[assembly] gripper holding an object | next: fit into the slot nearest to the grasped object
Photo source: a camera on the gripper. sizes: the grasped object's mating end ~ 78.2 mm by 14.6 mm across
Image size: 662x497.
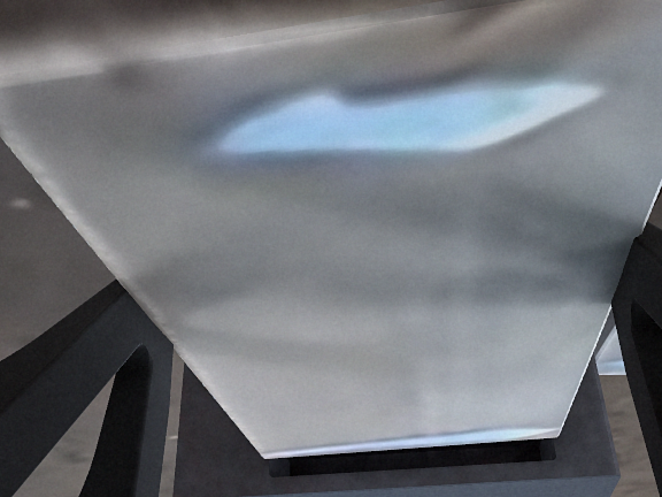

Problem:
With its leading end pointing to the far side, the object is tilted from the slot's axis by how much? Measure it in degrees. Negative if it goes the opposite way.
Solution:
5
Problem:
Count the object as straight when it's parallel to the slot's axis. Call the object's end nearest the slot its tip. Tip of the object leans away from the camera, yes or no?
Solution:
Yes
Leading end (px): (403, 423)
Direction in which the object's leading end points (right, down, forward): [0.17, 0.45, 0.88]
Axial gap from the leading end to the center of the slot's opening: 13.2 mm
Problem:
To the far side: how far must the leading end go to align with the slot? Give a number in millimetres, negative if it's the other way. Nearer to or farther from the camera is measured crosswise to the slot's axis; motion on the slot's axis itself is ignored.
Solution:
-0.5
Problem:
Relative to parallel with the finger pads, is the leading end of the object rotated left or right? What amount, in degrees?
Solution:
1° left
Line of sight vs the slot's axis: 20°
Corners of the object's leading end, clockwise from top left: (262, 407), (547, 385), (557, 439), (262, 459)
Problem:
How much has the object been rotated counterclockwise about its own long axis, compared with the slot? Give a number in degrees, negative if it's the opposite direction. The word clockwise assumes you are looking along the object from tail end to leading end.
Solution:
0
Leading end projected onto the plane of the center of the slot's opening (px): (406, 440)
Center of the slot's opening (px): (407, 441)
